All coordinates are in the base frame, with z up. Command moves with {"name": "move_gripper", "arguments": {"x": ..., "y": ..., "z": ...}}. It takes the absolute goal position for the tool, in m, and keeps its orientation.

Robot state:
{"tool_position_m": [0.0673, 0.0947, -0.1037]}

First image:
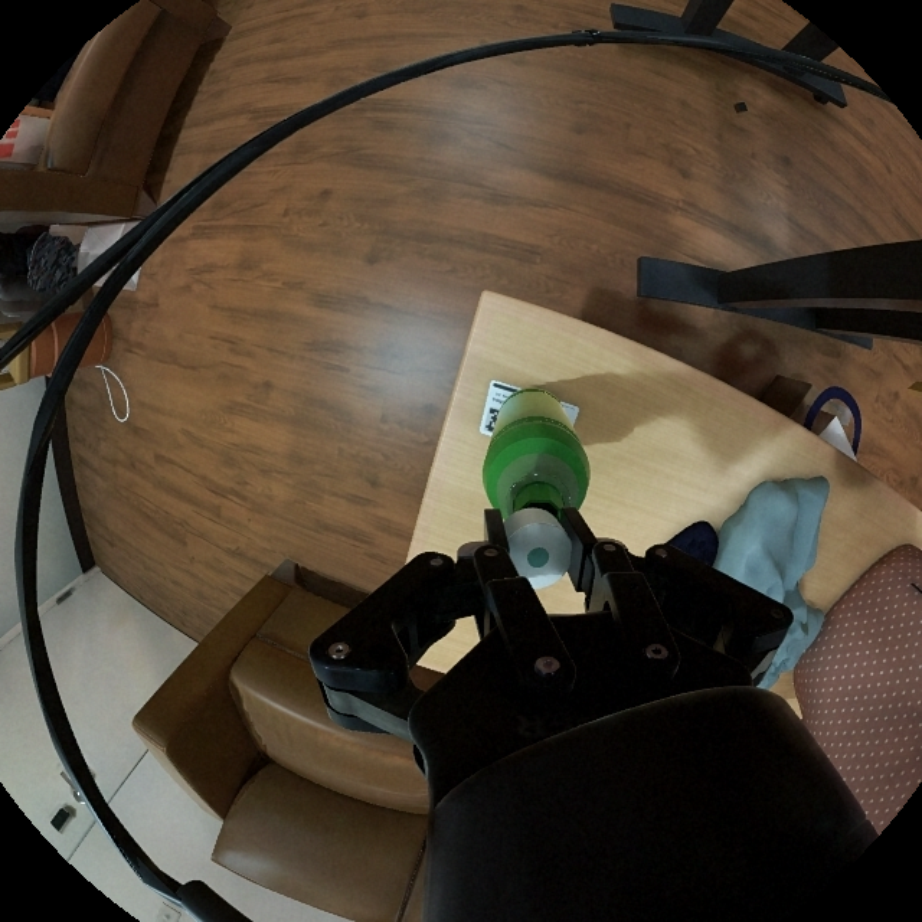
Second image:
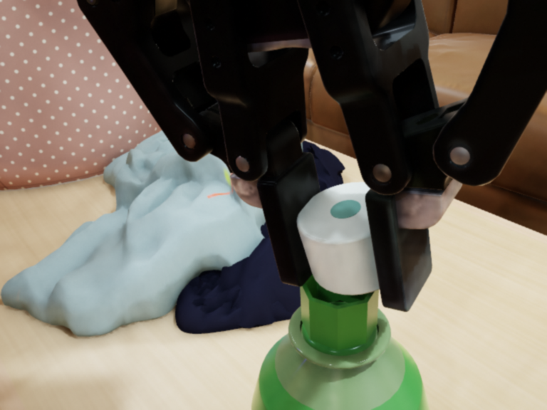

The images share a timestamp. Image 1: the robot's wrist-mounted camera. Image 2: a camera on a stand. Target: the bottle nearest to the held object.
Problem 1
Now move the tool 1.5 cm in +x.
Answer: {"name": "move_gripper", "arguments": {"x": 0.0823, "y": 0.0947, "z": -0.1037}}
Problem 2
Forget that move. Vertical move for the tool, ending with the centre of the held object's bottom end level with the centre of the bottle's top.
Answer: {"name": "move_gripper", "arguments": {"x": 0.0673, "y": 0.0947, "z": -0.1096}}
